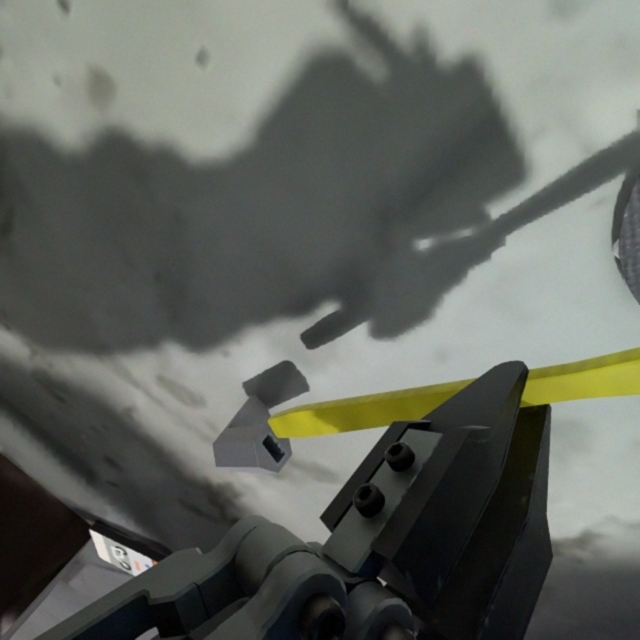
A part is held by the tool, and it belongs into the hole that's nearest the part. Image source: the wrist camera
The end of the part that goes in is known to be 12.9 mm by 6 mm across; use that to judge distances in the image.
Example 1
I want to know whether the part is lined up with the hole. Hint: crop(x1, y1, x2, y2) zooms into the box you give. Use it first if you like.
crop(180, 350, 350, 520)
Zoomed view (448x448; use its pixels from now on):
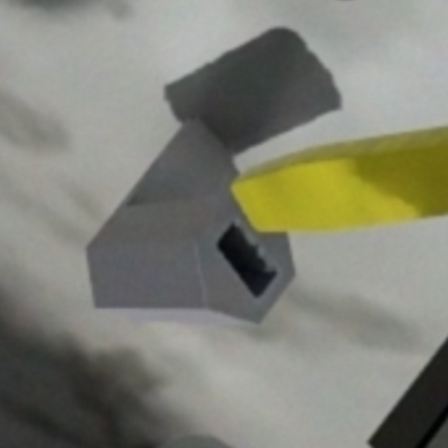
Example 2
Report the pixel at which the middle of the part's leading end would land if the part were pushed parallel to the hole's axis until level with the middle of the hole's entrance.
[197, 205]
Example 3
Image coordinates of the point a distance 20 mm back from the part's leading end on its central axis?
[324, 188]
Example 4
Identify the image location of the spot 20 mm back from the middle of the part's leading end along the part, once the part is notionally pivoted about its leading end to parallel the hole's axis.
[325, 190]
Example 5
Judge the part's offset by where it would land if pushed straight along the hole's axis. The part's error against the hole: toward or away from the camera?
Toward
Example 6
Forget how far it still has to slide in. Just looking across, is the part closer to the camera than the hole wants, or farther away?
closer
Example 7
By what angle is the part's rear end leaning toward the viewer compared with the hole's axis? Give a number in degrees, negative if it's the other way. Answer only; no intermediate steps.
1
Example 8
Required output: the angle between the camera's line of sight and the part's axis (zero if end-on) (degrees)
36
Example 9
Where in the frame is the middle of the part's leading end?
[251, 198]
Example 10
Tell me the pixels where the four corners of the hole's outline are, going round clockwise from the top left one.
[238, 216], [279, 271], [257, 300], [214, 244]
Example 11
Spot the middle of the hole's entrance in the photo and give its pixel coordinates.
[247, 258]
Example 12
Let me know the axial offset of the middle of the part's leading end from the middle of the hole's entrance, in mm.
17
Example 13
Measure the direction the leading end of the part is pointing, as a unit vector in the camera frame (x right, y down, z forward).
[-0.67, 0.28, 0.69]
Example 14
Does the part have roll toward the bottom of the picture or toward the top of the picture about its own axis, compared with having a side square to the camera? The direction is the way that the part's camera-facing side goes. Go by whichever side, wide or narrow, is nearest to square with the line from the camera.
down
